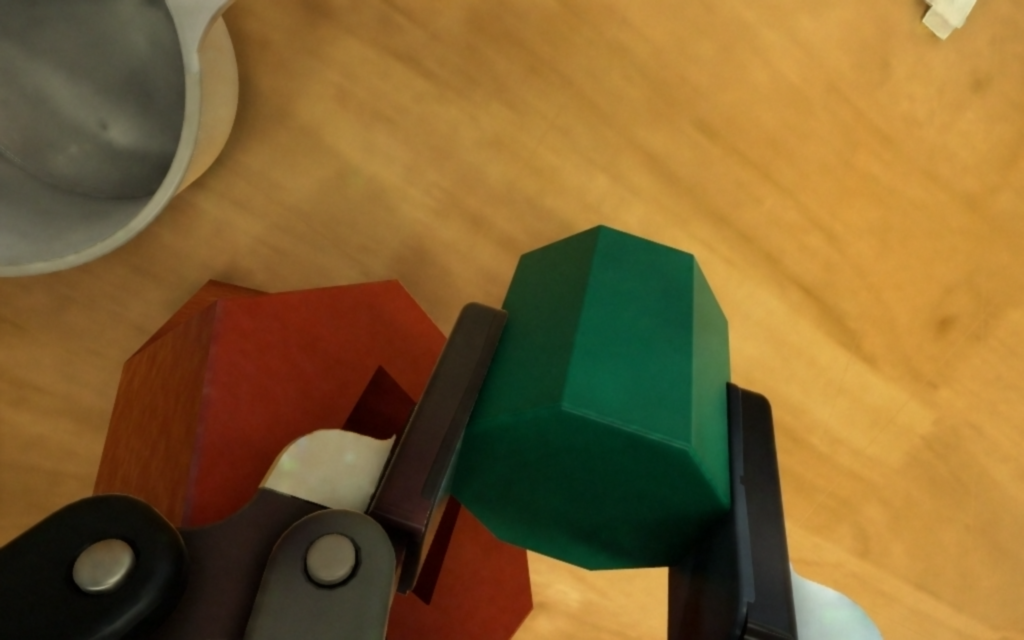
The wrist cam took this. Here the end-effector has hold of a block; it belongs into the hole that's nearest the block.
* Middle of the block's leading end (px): (500, 417)
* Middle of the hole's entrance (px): (402, 478)
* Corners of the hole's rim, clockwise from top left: (379, 363), (474, 465), (428, 606), (301, 495)
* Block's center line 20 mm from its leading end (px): (604, 395)
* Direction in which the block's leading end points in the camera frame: [-0.82, 0.26, 0.51]
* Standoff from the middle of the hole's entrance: 39.4 mm
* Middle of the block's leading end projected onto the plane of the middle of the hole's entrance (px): (348, 473)

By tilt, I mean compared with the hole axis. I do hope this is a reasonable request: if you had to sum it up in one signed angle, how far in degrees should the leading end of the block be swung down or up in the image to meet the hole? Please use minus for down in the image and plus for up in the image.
-7°

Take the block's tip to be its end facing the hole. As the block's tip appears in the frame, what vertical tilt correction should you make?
Tip tilted down

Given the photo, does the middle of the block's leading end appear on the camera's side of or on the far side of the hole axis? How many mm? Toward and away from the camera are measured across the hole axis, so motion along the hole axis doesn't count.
14.8 mm to the camera's side

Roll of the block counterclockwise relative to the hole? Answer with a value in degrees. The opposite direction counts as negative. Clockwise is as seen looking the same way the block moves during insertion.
5

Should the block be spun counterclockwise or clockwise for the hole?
Clockwise

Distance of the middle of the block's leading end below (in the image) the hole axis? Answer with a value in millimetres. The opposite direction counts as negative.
-4.7

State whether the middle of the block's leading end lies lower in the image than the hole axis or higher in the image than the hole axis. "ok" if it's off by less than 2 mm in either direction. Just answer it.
Higher

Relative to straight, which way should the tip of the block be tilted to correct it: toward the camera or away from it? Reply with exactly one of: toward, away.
toward
